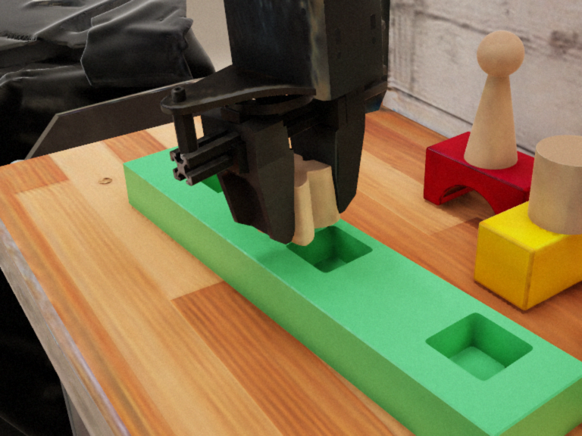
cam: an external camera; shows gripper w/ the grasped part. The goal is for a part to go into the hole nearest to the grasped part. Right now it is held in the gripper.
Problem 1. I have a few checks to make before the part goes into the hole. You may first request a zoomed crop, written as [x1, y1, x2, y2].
[220, 110, 450, 340]
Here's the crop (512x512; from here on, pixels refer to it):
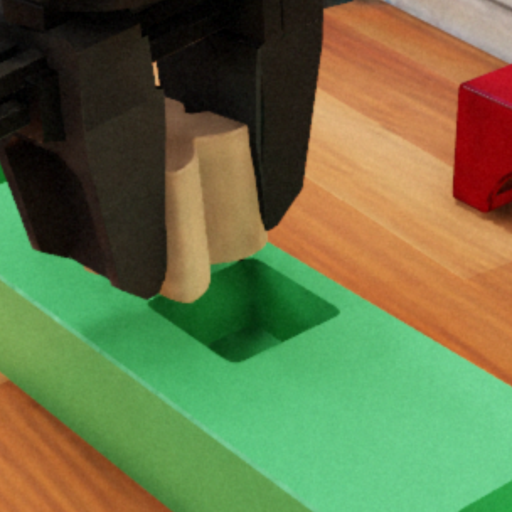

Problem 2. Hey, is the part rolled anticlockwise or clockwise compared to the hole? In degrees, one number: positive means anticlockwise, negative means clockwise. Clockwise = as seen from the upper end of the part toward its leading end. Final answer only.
14

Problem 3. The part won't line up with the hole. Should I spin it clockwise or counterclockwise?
Spin it 14° clockwise.

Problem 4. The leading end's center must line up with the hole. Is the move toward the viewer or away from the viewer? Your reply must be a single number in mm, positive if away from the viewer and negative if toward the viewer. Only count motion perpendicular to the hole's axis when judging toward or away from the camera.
0.5

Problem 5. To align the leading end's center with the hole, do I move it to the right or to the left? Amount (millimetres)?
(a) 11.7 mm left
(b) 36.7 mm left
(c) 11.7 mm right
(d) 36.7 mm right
c

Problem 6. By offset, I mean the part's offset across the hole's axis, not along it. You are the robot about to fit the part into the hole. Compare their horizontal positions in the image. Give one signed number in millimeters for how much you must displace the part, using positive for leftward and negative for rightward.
-11.7 mm

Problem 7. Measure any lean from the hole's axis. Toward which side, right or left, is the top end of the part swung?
left

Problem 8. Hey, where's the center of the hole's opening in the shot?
(243, 308)

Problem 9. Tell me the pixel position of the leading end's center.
(177, 256)

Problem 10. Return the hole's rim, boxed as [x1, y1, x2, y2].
[142, 255, 346, 365]

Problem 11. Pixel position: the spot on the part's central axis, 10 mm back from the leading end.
(171, 207)

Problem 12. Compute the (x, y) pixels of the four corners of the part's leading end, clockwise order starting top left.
(79, 271), (165, 211), (274, 242), (189, 307)

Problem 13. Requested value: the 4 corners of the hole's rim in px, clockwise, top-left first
(142, 303), (253, 255), (346, 312), (233, 365)

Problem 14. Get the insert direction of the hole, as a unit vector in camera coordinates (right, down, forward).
[0.03, 0.86, 0.50]

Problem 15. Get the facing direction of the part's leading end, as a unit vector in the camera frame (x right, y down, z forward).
[0.11, 0.87, 0.49]

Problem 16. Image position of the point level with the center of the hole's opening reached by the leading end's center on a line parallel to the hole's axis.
(178, 310)

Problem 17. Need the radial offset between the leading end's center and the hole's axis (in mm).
11.7
